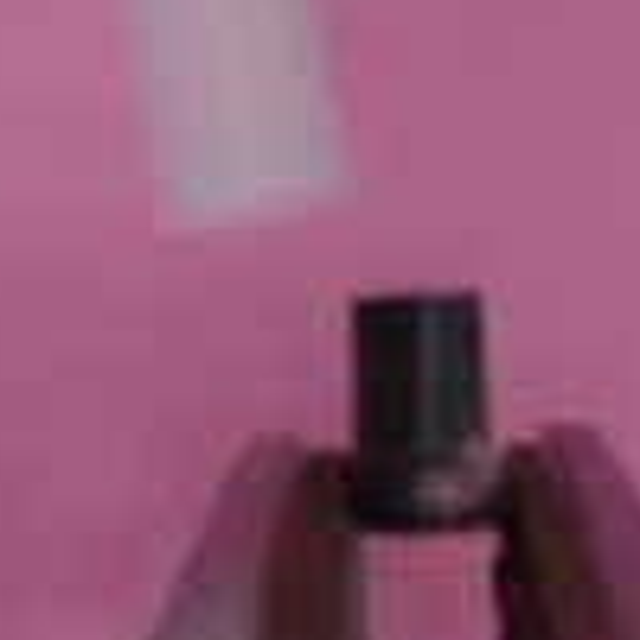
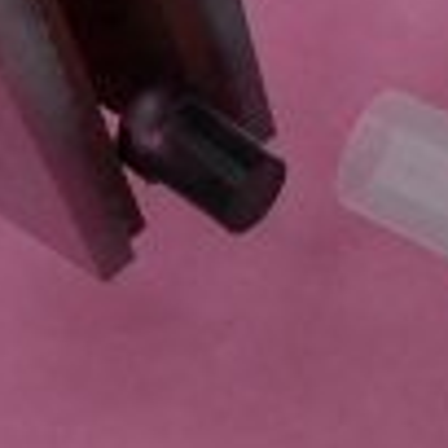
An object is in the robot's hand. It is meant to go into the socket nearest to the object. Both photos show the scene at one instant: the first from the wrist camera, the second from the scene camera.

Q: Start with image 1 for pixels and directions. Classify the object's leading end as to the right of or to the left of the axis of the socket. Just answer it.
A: Right
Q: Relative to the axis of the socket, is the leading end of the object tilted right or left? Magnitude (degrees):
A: Right, 9 degrees
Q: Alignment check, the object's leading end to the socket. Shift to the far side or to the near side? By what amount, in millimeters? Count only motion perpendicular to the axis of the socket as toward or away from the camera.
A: Near side, 3 mm
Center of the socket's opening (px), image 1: [256, 208]
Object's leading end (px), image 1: [415, 298]
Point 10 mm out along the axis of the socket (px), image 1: [296, 403]
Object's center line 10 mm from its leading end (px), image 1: [424, 489]
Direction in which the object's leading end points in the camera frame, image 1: [-0.05, -0.99, -0.15]
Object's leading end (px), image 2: [256, 196]
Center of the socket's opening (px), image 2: [368, 145]
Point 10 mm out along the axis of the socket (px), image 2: [257, 92]
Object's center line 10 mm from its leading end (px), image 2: [163, 128]
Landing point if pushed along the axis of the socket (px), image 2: [323, 231]
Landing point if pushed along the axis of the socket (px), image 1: [392, 187]
